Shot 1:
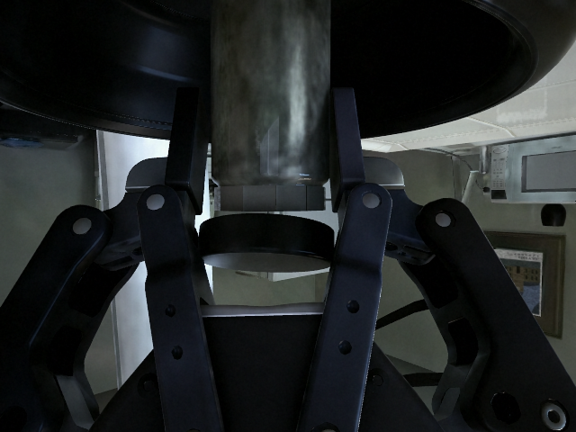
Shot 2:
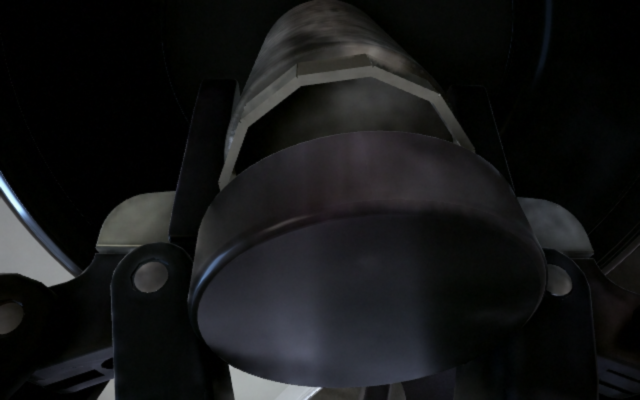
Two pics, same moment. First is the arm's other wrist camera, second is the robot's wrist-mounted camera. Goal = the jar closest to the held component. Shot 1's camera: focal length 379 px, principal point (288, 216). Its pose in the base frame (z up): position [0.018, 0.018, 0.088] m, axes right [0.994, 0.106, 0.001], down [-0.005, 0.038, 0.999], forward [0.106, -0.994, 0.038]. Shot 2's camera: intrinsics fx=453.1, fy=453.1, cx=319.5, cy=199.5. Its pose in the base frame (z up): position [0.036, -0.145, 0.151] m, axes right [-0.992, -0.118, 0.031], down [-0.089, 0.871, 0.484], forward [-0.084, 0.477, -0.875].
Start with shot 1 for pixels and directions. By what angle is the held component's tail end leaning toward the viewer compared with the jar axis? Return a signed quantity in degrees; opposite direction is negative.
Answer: 18
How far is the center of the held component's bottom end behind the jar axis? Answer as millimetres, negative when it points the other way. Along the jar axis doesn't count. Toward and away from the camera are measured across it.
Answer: -5
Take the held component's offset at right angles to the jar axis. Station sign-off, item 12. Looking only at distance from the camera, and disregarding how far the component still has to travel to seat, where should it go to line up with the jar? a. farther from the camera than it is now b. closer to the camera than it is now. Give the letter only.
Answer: a
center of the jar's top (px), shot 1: (270, 210)
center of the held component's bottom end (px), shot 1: (267, 231)
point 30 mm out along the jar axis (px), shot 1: (271, 295)
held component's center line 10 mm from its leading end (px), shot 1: (266, 260)
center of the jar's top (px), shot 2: (348, 196)
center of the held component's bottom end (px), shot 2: (357, 253)
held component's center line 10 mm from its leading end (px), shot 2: (366, 316)
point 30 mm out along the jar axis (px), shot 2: (376, 350)
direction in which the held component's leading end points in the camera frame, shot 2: [-0.06, -0.73, 0.68]
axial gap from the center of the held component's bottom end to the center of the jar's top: 7 mm
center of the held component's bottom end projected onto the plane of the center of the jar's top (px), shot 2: (352, 227)
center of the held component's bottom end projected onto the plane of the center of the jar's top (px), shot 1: (267, 210)
